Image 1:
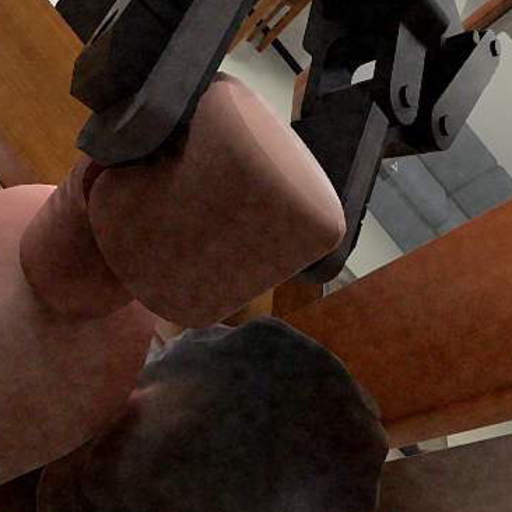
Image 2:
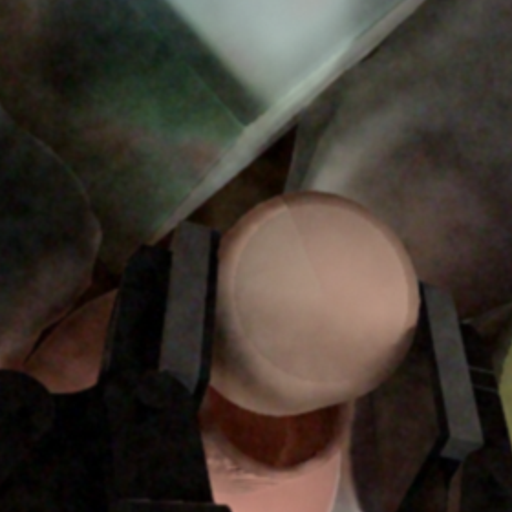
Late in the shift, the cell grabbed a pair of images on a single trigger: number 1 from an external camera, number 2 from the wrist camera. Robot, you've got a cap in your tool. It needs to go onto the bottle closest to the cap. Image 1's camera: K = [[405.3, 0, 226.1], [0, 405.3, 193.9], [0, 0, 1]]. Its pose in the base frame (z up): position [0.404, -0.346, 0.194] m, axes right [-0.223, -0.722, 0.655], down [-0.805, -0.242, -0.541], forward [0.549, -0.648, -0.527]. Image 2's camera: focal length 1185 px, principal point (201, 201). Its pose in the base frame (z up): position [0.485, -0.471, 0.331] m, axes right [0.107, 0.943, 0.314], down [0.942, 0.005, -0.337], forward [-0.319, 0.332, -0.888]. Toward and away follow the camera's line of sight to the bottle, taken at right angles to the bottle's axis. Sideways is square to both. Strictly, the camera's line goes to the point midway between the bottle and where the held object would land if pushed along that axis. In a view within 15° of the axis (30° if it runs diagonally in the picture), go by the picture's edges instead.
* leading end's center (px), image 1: (169, 240)
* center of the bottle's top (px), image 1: (142, 202)
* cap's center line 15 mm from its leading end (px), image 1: (229, 193)
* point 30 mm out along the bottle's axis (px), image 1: (241, 106)
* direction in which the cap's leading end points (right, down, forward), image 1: [-0.73, 0.57, 0.37]
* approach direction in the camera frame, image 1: [-0.66, 0.54, 0.53]
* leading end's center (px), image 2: (277, 318)
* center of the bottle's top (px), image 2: (277, 392)
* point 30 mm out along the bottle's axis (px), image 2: (349, 355)
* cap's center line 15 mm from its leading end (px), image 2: (300, 305)
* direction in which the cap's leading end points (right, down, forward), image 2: [-0.18, 0.24, 0.95]
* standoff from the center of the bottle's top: 5.6 mm
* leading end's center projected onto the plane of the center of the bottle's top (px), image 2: (266, 326)
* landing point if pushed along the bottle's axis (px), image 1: (151, 255)

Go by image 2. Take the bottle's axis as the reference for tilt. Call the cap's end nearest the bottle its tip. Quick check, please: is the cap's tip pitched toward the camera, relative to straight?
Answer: No

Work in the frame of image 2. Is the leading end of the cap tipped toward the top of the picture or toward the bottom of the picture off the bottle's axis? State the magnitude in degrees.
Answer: 1° up

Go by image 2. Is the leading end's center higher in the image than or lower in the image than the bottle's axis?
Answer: higher

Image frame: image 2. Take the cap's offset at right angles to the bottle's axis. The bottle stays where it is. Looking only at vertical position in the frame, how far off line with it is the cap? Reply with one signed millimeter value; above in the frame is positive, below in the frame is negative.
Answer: +11.1 mm

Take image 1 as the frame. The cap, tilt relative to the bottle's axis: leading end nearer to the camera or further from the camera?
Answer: nearer
